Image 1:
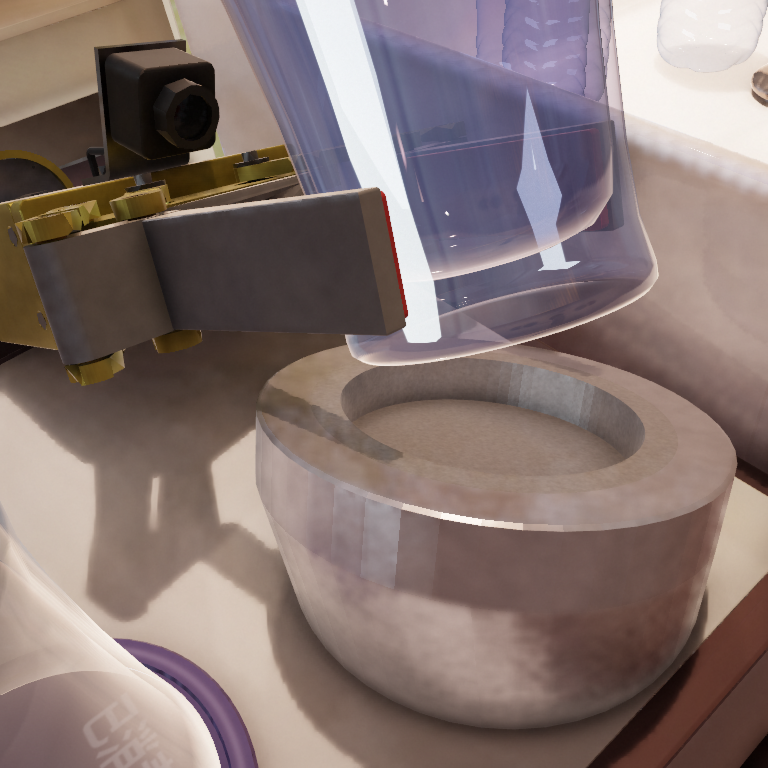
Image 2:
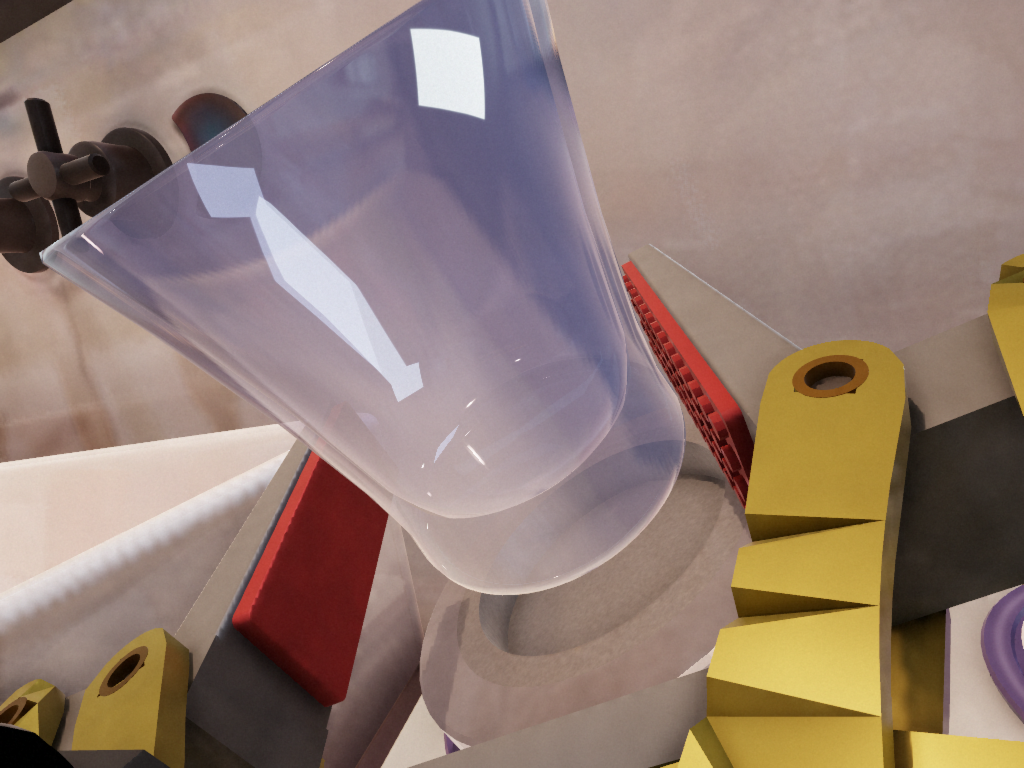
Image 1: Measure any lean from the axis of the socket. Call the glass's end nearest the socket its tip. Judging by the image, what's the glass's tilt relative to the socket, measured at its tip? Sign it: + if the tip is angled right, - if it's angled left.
21°

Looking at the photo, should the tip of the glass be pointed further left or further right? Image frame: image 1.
It should be pointed further left.

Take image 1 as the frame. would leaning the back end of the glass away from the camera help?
no

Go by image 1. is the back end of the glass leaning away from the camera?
yes

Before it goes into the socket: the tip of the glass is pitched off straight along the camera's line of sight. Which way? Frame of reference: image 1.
Toward the lens

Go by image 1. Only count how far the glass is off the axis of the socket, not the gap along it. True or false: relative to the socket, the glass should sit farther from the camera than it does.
True

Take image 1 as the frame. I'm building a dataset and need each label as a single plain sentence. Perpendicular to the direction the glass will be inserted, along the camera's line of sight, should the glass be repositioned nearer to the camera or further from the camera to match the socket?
It should be repositioned further from the camera.

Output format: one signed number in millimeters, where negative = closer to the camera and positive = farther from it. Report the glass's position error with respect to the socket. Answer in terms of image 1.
-0.9
